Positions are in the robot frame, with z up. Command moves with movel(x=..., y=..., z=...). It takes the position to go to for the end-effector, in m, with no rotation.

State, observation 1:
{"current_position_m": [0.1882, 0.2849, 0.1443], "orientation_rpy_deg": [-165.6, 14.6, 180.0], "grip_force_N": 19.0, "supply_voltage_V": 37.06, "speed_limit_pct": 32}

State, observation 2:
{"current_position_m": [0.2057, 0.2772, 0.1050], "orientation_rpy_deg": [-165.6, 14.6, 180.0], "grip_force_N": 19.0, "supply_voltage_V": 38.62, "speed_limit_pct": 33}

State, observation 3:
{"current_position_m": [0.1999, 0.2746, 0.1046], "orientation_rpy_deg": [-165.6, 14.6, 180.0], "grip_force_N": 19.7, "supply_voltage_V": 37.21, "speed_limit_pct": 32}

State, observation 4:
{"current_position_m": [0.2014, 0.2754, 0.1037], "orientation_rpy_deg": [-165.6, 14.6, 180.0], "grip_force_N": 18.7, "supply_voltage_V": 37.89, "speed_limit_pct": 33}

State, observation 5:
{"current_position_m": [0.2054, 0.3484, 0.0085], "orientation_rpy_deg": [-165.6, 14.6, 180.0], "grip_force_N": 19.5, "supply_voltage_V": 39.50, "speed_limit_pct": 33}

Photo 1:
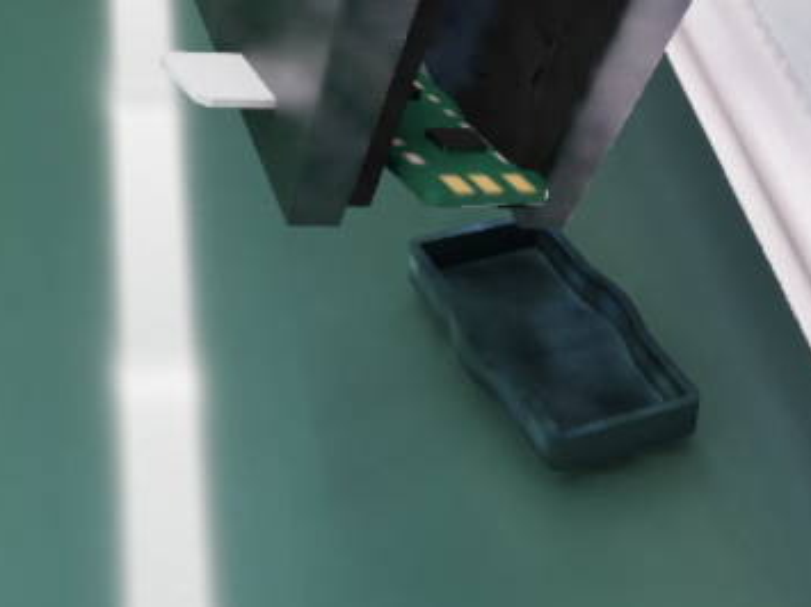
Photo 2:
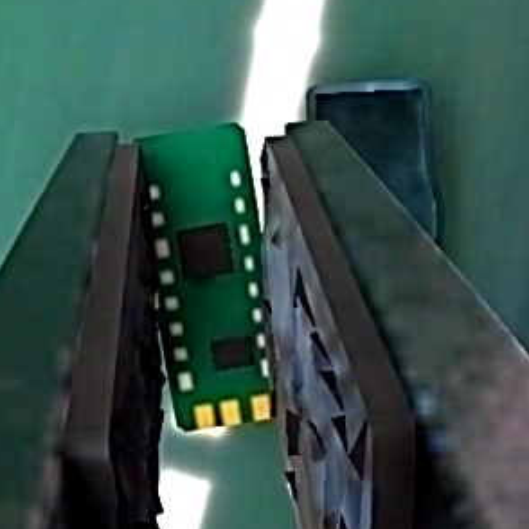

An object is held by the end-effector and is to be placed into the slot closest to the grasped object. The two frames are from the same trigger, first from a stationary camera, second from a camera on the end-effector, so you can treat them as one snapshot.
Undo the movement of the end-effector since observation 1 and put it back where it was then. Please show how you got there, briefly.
Now at [0.2054, 0.3484, 0.0085]
Move by [-0.0172, -0.0635, 0.1358]
x: 0.2054 - 0.0172 = 0.1882
y: 0.3484 - 0.0635 = 0.2849
z: 0.0085 + 0.1358 = 0.1443
Final answer: movel(x=0.1882, y=0.2849, z=0.1443)
